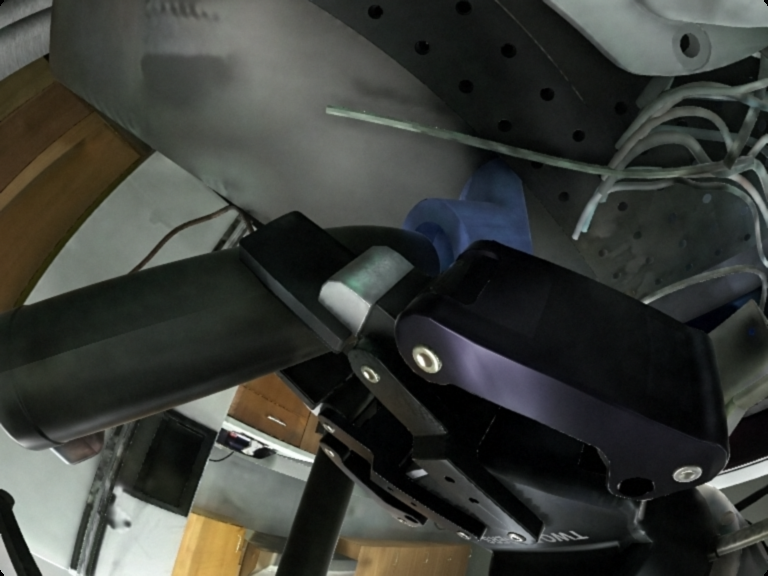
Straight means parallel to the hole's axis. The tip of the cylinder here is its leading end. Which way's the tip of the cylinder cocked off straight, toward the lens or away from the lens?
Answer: Away

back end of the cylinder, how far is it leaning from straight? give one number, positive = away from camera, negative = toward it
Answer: -8°

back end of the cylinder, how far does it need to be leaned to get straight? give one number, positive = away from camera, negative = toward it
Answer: +8°

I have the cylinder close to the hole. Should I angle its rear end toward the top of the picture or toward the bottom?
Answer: Top
